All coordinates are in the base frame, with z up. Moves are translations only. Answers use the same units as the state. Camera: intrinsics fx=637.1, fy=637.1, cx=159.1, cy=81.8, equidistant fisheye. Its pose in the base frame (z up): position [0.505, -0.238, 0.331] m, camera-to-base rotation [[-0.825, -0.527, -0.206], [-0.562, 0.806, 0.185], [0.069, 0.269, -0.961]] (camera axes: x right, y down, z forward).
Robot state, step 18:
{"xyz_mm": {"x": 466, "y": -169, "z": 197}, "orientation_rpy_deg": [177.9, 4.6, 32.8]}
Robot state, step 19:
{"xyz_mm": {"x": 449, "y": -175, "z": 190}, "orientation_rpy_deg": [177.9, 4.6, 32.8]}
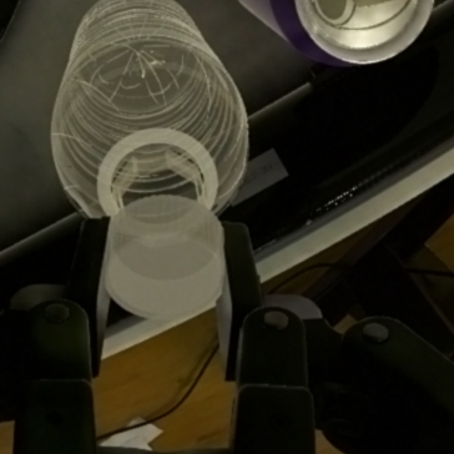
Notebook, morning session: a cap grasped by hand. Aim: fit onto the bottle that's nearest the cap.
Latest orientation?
[177.9, 4.6, 32.8]
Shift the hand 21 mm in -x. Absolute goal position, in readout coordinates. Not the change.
{"x": 428, "y": -175, "z": 190}
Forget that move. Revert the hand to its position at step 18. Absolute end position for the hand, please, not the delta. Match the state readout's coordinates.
{"x": 466, "y": -169, "z": 197}
